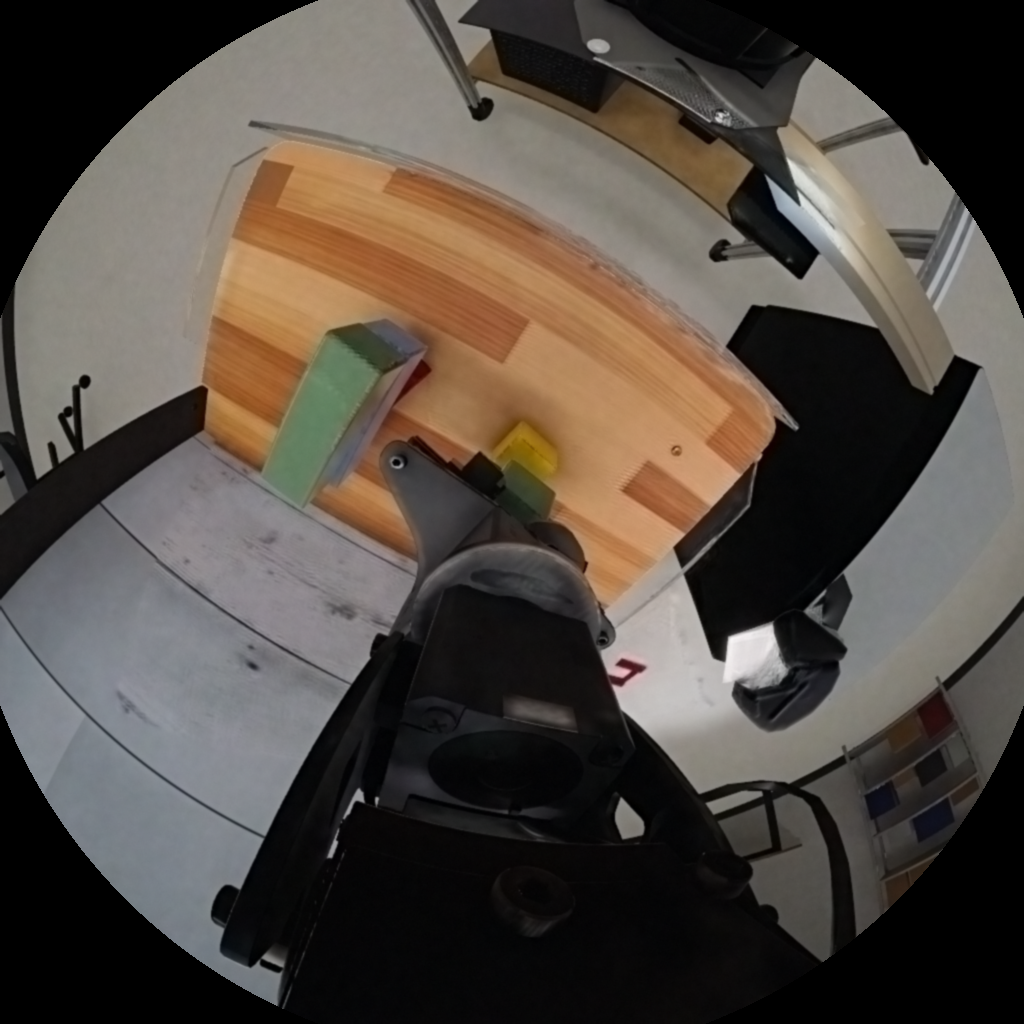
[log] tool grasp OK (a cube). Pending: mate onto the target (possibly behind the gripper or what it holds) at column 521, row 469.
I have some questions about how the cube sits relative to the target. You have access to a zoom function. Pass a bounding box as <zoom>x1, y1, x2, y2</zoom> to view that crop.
<zoom>460, 430, 600, 570</zoom>
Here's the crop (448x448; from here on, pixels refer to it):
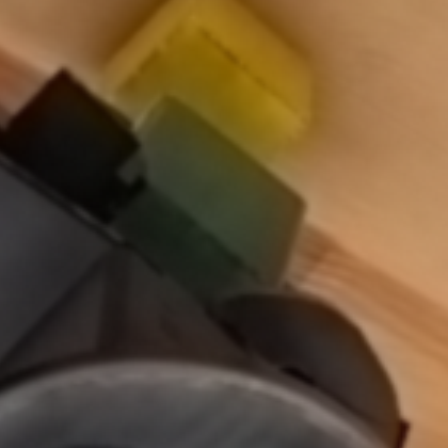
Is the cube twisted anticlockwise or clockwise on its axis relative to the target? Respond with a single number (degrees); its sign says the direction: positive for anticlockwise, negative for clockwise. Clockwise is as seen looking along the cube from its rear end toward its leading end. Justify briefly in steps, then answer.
Across its leading end, its midline runs from (112, 149) to (253, 262)
Matched to the target, that would run from (117, 144) to (248, 267)
So it's rolled about 6° anticlockwise
Answer: 6
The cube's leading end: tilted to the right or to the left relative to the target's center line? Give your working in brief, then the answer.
Leading end at (183, 206)
10 mm back along its center line: (168, 236)
If it were straight, that would be at (178, 240)
The difference has a component of 10.2 px to the left
At about 6.68 px/mm, that's 10.2 / 6.68 = 1.5 mm
Its rear end leans asin(1.5 / 10) = 9° that way, so its leading end points to the right
Answer: Right
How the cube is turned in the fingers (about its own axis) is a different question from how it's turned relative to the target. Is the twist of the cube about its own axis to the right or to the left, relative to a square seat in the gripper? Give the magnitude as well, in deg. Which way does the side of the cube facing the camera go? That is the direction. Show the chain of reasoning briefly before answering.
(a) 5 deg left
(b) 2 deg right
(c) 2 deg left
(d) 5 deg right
Across its leading end, its midline runs from (112, 149) to (253, 262)
Square in the fingers, that would run from (117, 144) to (248, 267)
So it's rolled about 5° to the left
Answer: a
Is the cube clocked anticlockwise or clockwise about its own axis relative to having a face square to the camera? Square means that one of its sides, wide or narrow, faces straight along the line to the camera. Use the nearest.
Clockwise
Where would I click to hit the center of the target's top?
(196, 124)
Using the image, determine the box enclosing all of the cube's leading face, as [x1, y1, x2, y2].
[61, 83, 313, 318]
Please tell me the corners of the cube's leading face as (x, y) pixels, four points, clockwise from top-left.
(167, 83), (313, 201), (198, 318), (61, 211)
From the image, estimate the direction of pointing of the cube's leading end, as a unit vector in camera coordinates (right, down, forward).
[0.24, -0.49, 0.84]
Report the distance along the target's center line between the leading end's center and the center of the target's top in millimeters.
29.4 mm
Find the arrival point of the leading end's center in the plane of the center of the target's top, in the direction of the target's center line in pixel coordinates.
(197, 123)
